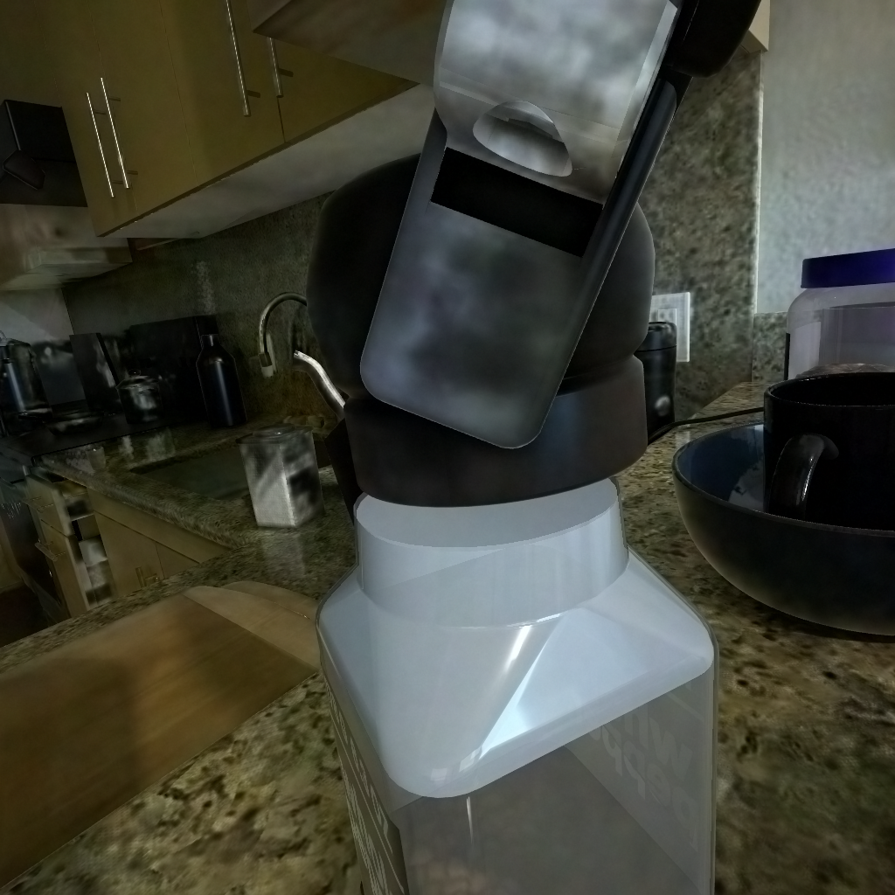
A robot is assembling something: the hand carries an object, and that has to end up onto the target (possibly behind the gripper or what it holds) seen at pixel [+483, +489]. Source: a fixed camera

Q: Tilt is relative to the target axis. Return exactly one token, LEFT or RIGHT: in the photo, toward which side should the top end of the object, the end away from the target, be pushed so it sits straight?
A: RIGHT

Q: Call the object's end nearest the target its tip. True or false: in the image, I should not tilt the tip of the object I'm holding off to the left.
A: False

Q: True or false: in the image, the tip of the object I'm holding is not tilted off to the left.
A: True

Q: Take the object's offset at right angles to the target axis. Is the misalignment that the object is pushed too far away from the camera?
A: Yes

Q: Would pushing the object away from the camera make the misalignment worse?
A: Yes

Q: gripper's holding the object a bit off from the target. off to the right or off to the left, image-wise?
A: to the right
